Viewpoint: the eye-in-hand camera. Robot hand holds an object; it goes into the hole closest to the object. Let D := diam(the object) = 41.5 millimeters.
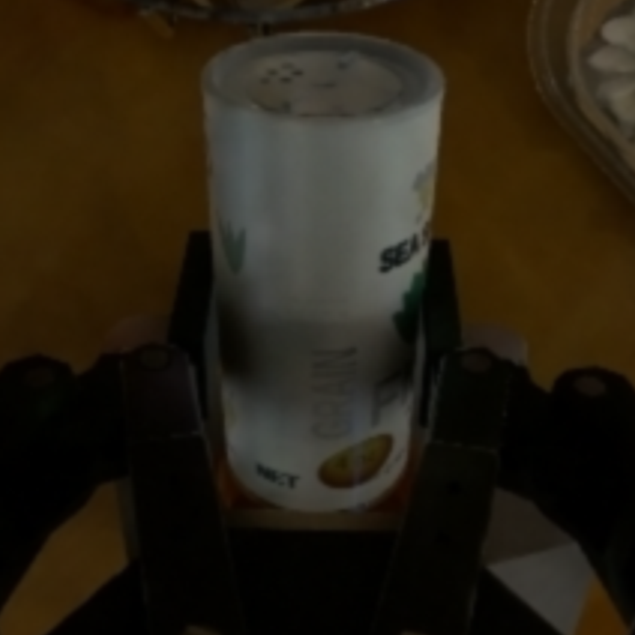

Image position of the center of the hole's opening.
(319, 472)
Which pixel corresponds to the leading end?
(317, 451)
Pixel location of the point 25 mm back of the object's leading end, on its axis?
(318, 368)
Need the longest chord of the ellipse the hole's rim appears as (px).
202 px
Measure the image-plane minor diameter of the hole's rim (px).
138 px
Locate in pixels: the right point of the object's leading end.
(408, 452)
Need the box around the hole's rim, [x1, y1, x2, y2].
[218, 408, 420, 547]
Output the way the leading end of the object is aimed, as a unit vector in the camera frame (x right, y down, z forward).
[-0.01, 0.81, 0.59]
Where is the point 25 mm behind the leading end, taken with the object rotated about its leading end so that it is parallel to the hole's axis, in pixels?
(318, 362)
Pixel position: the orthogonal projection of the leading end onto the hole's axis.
(319, 466)
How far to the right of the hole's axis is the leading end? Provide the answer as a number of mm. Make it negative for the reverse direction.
-0.6
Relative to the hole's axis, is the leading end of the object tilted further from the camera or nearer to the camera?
further
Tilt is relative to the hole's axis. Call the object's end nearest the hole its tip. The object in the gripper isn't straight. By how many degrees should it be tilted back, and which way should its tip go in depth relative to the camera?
4°, tip toward the camera
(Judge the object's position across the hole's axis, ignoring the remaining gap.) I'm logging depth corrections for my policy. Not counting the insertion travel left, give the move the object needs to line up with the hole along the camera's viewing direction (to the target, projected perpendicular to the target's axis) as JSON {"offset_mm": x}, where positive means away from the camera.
{"offset_mm": -5.2}
